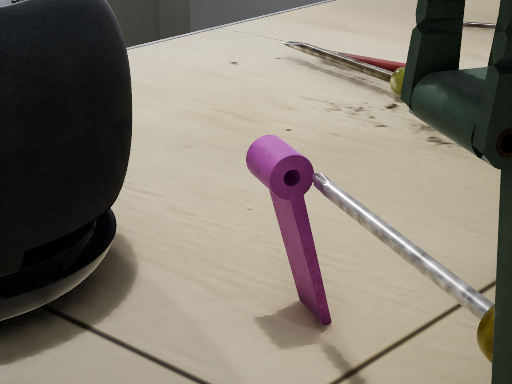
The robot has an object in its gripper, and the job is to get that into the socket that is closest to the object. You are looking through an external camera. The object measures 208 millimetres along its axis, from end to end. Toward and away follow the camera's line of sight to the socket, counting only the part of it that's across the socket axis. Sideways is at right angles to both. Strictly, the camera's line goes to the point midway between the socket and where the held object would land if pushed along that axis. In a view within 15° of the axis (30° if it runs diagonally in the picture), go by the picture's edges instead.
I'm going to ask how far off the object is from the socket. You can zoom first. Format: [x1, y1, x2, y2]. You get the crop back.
[250, 120, 350, 220]
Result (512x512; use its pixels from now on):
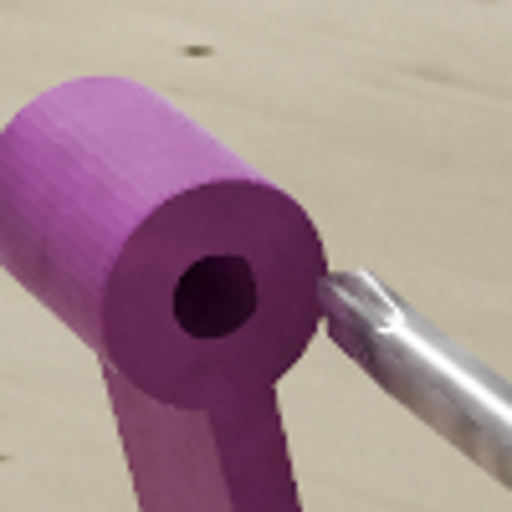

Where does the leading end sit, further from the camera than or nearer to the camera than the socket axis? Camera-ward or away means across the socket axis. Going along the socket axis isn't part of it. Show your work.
Leading end at (324, 283), socket at (216, 296)
Gap along the axis ≈ 0.6 mm
Pushed straight in, it lands at (321, 280)
Its miss has a component of 70.0 px further from the camera
Scale that way ≈ 12.37 px/mm
Offset = 70.0 / 12.37 = 5.7 mm
=> further

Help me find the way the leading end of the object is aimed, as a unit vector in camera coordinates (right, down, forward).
[-0.36, -0.33, 0.87]

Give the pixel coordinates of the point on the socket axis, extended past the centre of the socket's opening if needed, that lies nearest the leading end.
(220, 299)

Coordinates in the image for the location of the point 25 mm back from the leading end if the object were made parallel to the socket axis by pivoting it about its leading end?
(476, 406)
